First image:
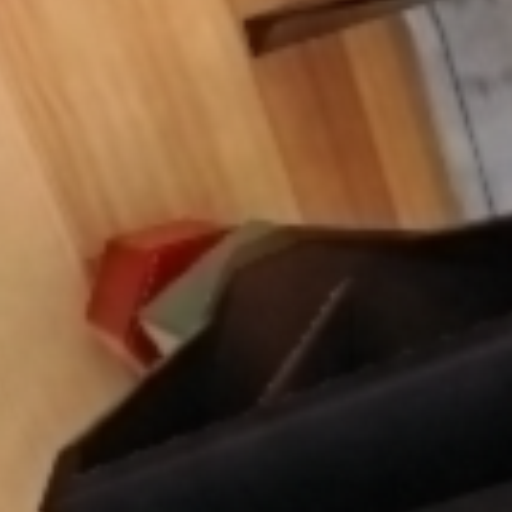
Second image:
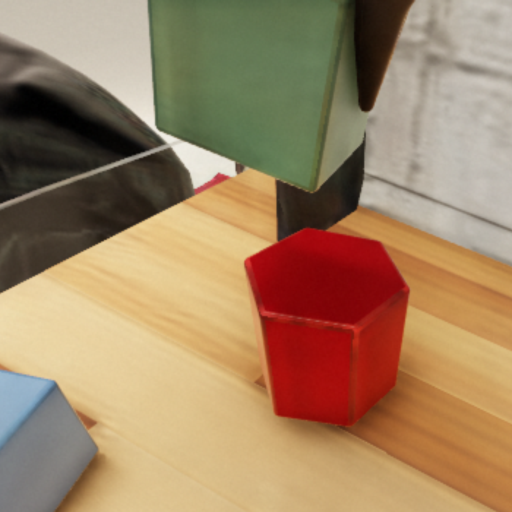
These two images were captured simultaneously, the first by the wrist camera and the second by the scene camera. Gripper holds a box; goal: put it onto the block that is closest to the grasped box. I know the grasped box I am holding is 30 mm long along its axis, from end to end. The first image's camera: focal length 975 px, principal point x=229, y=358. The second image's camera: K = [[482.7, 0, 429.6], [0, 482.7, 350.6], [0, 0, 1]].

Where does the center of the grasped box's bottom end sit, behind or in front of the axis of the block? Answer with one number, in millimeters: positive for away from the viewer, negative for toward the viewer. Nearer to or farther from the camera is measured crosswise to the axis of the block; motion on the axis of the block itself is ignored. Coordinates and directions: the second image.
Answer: -1.3
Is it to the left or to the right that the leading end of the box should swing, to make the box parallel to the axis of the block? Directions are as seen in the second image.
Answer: right
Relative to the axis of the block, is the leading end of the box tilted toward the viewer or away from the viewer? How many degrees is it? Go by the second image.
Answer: 0°
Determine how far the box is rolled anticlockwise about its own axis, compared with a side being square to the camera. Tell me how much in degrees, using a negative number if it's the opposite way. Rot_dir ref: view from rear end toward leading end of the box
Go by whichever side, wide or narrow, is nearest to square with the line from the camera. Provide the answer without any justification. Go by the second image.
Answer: -22
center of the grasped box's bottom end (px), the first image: x=231, y=323
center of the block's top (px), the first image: x=216, y=318
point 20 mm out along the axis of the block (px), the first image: x=251, y=332
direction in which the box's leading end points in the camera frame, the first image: [-0.51, -0.24, 0.83]
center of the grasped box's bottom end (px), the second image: x=270, y=139
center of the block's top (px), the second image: x=327, y=272
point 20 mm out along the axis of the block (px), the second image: x=326, y=200
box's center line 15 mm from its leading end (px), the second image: x=278, y=55
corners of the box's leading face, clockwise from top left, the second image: x=152, y=131, x=235, y=92, x=362, y=145, x=313, y=196
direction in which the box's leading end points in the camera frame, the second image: [-0.31, 0.68, 0.66]
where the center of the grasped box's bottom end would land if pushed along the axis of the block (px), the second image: x=283, y=276
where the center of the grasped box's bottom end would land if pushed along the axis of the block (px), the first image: x=174, y=301
